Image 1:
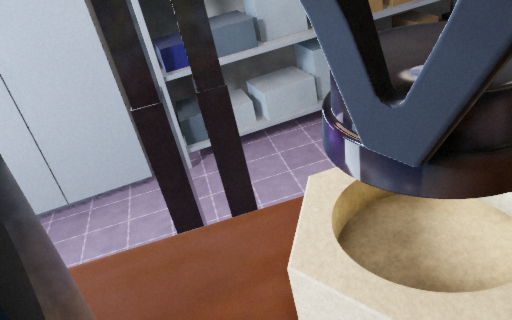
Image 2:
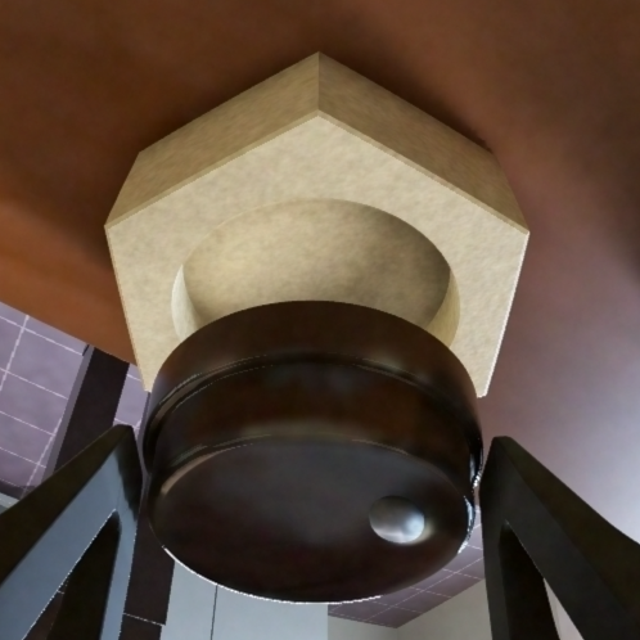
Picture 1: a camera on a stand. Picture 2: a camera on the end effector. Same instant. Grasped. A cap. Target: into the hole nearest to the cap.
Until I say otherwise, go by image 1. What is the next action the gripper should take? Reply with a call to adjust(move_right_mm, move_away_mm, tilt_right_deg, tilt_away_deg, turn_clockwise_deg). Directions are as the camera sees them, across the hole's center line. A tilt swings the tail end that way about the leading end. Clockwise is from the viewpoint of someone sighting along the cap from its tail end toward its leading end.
adjust(0.2, -0.1, -3, 1, 0)

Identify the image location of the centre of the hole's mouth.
[432, 213]

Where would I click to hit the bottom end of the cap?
[432, 131]

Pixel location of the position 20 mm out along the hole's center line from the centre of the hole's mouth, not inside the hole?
[432, 161]

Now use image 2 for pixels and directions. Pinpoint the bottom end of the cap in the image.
[313, 430]

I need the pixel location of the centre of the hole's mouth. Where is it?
[315, 321]

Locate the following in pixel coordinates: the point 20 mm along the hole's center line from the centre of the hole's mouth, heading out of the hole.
[314, 390]

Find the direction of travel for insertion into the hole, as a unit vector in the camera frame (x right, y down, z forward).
[0.03, -0.65, 0.76]

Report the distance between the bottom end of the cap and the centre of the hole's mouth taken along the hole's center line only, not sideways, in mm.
30 mm

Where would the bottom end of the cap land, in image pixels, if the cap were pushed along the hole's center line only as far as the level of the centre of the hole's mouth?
[315, 322]

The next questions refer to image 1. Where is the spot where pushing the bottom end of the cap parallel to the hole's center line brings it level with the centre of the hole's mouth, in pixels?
[431, 213]

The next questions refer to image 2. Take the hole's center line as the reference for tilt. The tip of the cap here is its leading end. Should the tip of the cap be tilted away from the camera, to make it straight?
No

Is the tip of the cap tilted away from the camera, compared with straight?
Yes

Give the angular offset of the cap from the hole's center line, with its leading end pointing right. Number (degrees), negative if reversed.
1
